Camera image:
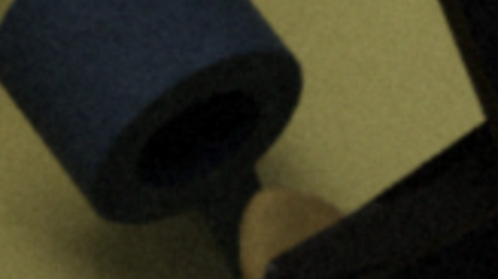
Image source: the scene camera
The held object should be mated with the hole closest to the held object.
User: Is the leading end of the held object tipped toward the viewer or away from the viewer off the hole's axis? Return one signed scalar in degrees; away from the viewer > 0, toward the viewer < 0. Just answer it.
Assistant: -1
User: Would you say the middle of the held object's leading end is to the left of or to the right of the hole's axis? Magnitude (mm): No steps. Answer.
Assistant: 3.0 mm right
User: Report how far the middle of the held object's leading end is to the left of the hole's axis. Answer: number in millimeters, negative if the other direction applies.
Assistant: -3.0
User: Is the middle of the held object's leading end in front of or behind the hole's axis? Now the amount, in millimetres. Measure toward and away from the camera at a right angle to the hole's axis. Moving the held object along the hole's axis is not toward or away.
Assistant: 3.4 mm in front
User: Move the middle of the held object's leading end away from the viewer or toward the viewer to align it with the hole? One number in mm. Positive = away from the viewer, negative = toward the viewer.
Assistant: +3.4
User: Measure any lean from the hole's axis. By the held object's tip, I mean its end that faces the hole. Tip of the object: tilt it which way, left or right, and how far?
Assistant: 5° to the left
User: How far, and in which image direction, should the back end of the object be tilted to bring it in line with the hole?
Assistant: 5° to the right
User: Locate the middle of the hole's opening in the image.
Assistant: [198, 138]
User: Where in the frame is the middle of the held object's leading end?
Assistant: [263, 192]
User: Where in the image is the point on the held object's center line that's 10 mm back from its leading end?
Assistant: [292, 239]
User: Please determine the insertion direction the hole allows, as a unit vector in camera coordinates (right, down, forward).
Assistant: [-0.58, -0.70, 0.41]
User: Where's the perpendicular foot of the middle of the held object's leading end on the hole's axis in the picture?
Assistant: [253, 210]
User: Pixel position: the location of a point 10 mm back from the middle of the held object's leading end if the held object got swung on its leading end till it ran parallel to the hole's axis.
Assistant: [296, 235]
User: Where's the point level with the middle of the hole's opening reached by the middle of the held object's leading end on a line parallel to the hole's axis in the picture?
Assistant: [208, 119]
